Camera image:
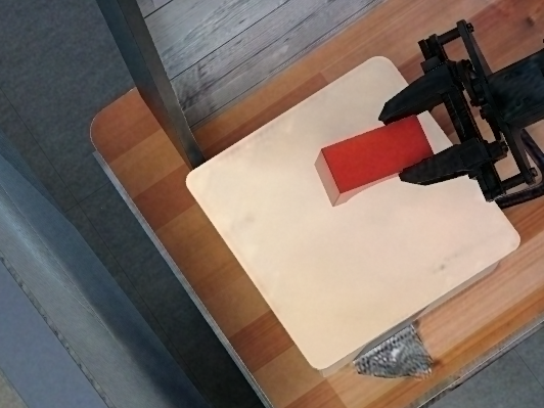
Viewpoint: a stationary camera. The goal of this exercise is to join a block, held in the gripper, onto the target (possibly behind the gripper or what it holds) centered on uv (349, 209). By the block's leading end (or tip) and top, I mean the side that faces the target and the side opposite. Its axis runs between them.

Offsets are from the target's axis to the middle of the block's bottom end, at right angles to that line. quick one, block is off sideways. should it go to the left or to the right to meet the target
to the left
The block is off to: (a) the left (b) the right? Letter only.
b
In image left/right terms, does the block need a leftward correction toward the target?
Yes
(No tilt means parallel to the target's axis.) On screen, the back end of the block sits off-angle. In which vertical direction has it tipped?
Up
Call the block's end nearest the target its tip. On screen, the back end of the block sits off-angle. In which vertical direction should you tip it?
Down
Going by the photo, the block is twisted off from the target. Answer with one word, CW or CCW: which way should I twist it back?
CCW
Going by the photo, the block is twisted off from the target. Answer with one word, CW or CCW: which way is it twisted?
CW
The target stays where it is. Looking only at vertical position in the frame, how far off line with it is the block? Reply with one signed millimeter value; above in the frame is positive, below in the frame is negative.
+14.9 mm
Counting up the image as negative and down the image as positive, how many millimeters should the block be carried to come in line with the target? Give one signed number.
+14.9 mm
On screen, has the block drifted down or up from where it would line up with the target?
Up
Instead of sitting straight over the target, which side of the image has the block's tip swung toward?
Left
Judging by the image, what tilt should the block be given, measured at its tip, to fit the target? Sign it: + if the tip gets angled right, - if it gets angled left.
10°
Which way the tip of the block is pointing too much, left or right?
It points too much to the left.
